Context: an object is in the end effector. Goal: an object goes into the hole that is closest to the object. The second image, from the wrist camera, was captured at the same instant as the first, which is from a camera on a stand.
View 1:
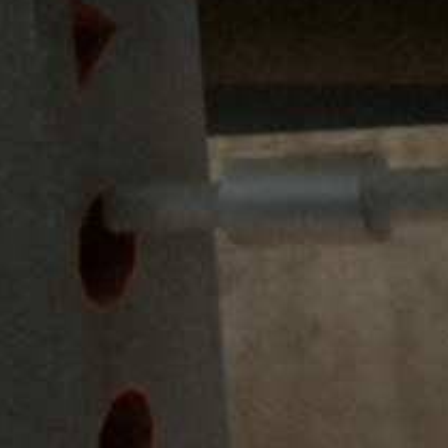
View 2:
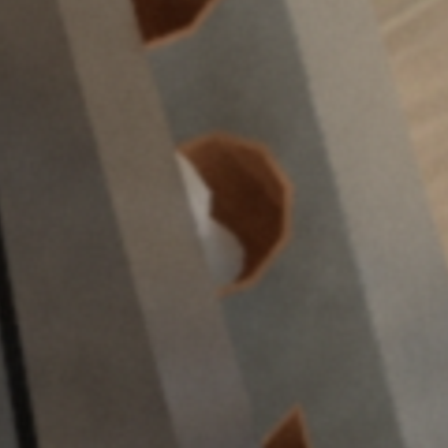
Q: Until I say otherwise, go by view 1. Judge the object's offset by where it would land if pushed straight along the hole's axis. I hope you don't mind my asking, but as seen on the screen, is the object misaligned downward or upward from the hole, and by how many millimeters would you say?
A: Upward, 4.0 mm
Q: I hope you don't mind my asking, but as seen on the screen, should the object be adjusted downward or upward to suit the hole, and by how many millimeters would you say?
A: Downward, 4.0 mm
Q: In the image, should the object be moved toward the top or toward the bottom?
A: Bottom
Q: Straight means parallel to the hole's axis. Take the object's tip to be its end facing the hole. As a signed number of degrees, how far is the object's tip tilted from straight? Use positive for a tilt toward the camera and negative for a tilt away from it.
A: -3°
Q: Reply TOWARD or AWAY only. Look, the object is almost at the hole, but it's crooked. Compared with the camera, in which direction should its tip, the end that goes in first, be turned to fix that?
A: TOWARD
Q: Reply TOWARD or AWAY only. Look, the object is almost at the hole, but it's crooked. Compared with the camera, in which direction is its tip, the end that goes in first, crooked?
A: AWAY
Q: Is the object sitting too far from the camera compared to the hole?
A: No
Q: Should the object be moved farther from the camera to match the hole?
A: Yes
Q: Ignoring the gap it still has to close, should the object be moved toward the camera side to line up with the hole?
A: No
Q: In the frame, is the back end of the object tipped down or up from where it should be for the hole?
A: up
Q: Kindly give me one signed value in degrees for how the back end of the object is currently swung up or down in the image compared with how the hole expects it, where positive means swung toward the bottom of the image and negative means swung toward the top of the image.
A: -6°
